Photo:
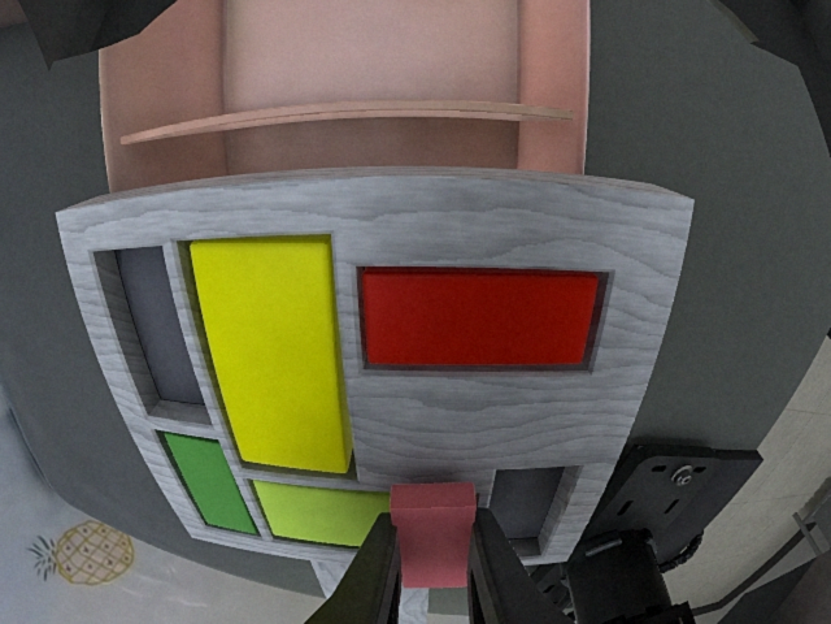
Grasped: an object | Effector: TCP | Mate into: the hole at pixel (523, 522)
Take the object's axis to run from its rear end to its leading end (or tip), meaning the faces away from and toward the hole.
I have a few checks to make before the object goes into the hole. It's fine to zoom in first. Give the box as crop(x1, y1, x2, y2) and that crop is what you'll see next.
crop(130, 114, 640, 624)
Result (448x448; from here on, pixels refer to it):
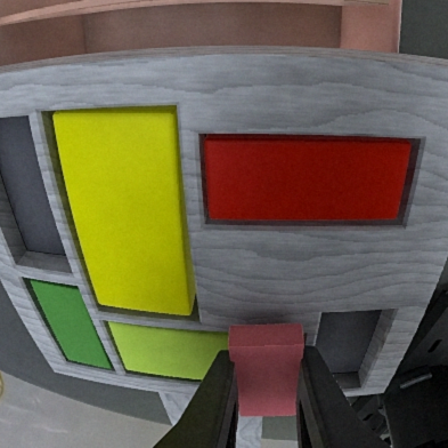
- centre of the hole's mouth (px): (345, 358)
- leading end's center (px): (267, 366)
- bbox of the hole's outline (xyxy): [303, 309, 397, 393]
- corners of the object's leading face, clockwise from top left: (229, 323), (302, 321), (295, 397), (240, 398)
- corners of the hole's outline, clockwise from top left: (320, 313), (397, 309), (362, 389), (303, 393)
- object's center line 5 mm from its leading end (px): (267, 380)
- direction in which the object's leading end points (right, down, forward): [0.02, -0.44, 0.90]
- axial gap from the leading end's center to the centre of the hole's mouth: 3.2 mm
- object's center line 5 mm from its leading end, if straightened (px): (267, 380)
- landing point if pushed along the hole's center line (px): (267, 358)
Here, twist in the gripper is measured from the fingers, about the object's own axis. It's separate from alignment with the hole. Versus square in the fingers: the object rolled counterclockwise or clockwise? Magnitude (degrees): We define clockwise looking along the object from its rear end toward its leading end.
1° counterclockwise
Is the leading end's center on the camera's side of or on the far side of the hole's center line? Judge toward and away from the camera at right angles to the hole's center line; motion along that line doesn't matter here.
camera's side
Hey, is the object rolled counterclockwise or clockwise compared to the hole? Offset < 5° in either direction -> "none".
none
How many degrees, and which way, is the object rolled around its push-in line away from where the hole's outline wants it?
3° counterclockwise.
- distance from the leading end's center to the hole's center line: 24.9 mm
